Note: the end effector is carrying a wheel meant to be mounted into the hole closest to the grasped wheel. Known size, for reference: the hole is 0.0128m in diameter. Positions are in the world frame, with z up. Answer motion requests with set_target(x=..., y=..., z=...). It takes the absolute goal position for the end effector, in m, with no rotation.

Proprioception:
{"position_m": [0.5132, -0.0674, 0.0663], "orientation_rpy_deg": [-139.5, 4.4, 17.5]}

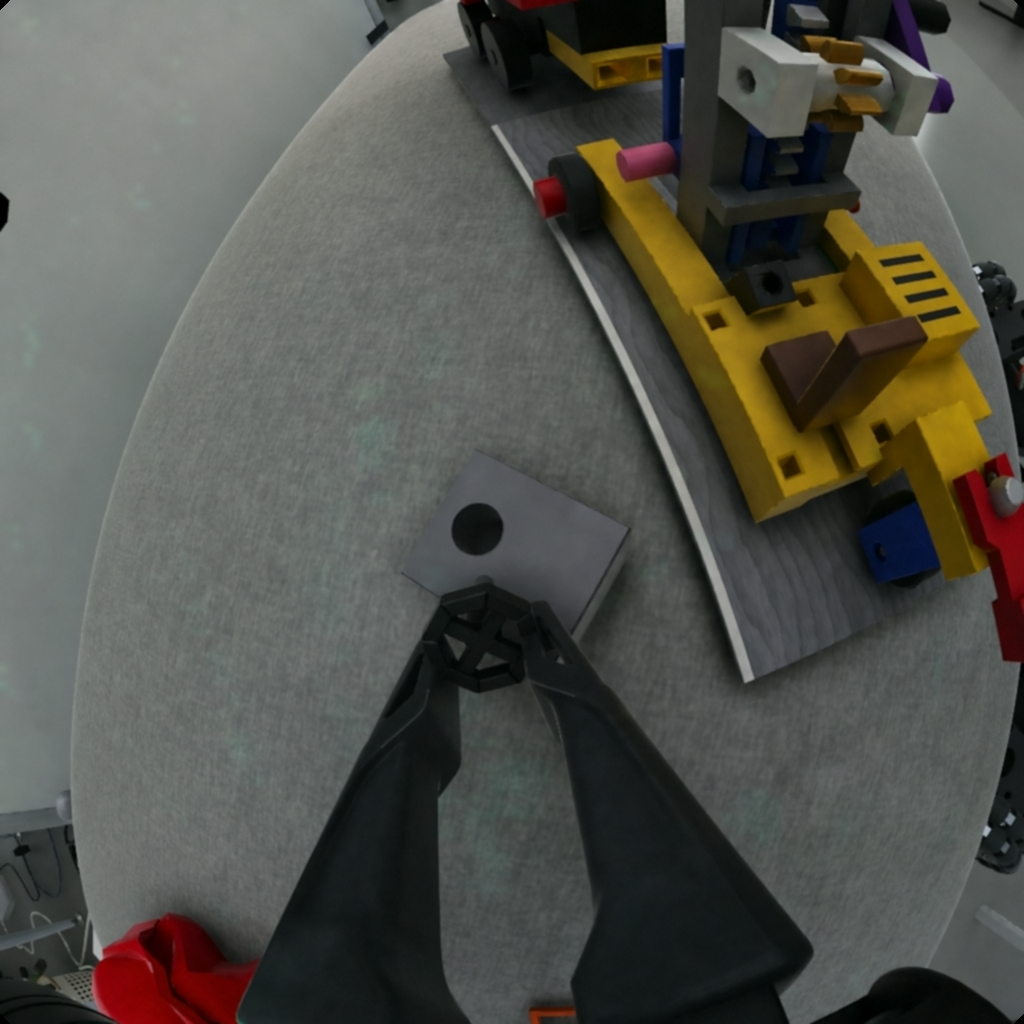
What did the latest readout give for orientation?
[-139.5, 4.4, 17.5]
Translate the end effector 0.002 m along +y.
set_target(x=0.5132, y=-0.0654, z=0.0663)
